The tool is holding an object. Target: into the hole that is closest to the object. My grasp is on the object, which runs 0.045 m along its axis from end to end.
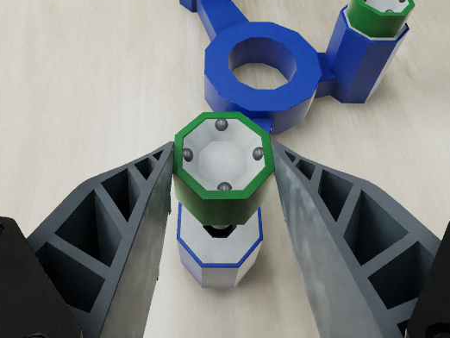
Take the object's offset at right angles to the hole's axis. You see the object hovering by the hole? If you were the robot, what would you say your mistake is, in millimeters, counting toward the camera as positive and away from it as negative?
+5 mm
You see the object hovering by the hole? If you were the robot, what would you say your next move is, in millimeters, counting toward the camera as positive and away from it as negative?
-5 mm
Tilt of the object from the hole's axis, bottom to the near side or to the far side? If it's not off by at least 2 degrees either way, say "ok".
Near side
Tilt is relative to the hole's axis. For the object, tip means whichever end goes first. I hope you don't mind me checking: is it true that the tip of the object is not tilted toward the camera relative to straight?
No
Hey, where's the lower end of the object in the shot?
[219, 216]
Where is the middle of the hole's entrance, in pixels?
[219, 219]
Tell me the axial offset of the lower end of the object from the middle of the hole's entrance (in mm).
19 mm
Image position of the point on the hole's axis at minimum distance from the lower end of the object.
[220, 203]
